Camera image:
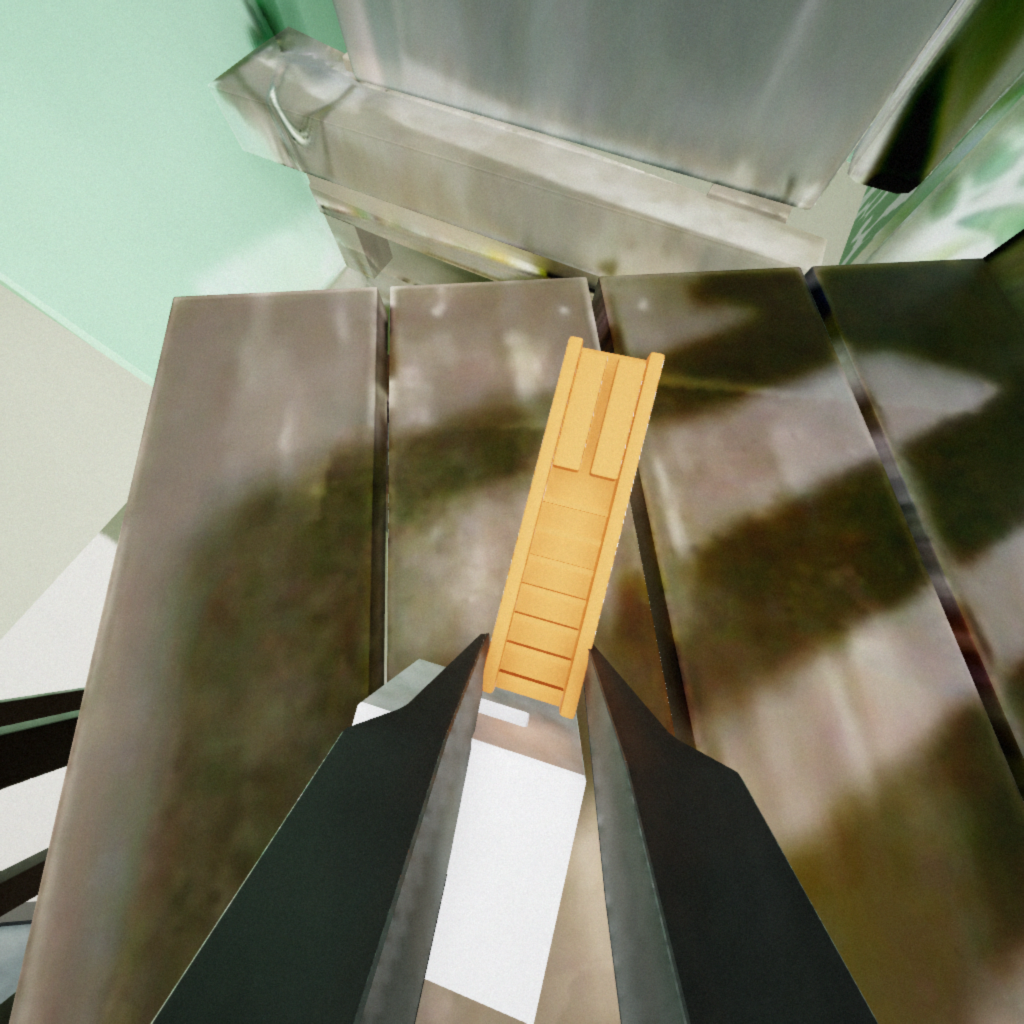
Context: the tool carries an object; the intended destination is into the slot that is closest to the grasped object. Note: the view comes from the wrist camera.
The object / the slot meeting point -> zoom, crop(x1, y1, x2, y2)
crop(330, 390, 790, 850)
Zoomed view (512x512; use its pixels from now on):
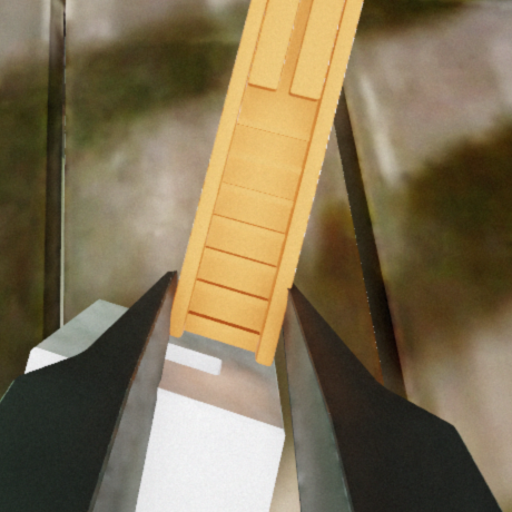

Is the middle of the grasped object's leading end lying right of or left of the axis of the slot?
Right

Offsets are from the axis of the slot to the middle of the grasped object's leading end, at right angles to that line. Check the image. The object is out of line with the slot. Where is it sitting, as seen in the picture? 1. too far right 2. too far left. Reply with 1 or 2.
1
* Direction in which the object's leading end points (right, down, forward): [-0.25, 0.97, -0.03]
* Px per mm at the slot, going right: 5.6
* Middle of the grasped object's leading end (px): [218, 343]
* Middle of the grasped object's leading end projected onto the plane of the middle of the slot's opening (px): [213, 365]

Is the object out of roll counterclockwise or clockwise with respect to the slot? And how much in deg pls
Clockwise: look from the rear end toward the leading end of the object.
2 degrees counterclockwise

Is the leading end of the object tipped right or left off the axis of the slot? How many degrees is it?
1 degree left
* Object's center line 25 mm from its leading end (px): [253, 207]
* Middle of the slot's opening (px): [168, 350]
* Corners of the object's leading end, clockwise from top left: [170, 321], [269, 352], [271, 369], [164, 335]
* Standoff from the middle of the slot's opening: 3.8 mm
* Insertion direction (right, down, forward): [-0.24, 0.97, -0.09]

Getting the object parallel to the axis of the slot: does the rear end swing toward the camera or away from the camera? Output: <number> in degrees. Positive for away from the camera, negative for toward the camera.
4

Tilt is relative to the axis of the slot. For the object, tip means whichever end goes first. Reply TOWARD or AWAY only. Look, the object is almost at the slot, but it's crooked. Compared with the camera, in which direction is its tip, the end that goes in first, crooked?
AWAY

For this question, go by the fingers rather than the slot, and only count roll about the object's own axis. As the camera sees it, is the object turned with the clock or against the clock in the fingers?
with

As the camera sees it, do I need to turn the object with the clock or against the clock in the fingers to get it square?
against
